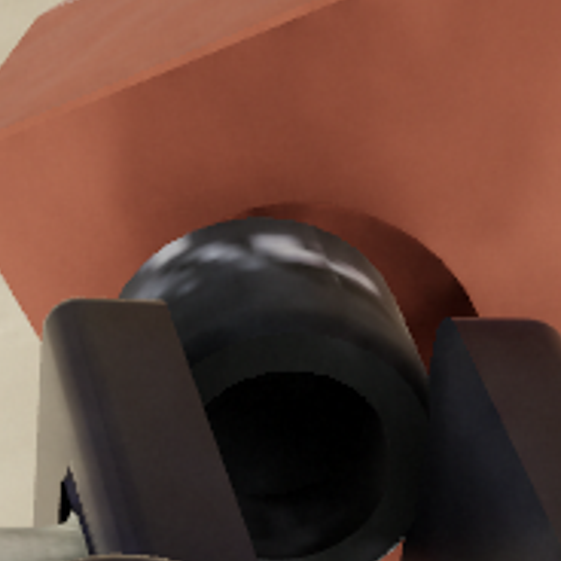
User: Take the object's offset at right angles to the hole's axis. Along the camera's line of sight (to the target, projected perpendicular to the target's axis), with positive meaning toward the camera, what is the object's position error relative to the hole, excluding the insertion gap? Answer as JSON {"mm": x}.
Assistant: {"mm": 2}
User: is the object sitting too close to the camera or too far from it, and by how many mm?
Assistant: too close to the camera, 2 mm
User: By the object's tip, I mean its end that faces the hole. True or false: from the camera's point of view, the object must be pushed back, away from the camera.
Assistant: True
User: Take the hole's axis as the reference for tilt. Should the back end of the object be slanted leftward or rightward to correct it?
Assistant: It should be slanted leftward.
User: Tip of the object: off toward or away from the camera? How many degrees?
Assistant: Away, 13.0°
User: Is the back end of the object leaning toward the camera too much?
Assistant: Yes
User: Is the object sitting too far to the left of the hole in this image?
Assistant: Yes
